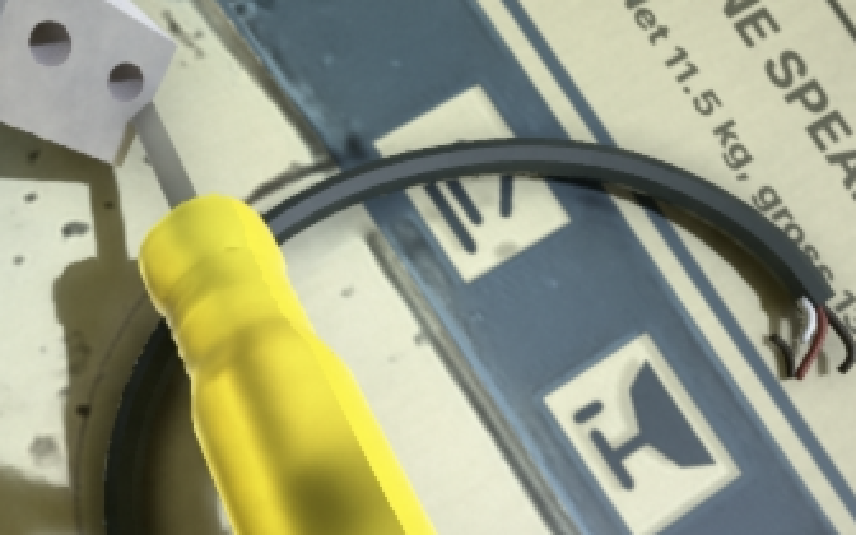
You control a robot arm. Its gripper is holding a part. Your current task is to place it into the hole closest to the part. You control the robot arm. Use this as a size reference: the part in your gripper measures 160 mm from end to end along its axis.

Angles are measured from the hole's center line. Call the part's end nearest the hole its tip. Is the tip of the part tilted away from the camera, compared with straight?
Yes
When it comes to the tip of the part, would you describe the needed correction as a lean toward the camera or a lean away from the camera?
Toward
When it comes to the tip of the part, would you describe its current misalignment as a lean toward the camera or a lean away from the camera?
Away
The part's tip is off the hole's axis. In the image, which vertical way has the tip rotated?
Up
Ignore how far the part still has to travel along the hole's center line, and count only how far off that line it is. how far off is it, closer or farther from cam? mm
farther, 4.7 mm
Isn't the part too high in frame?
No
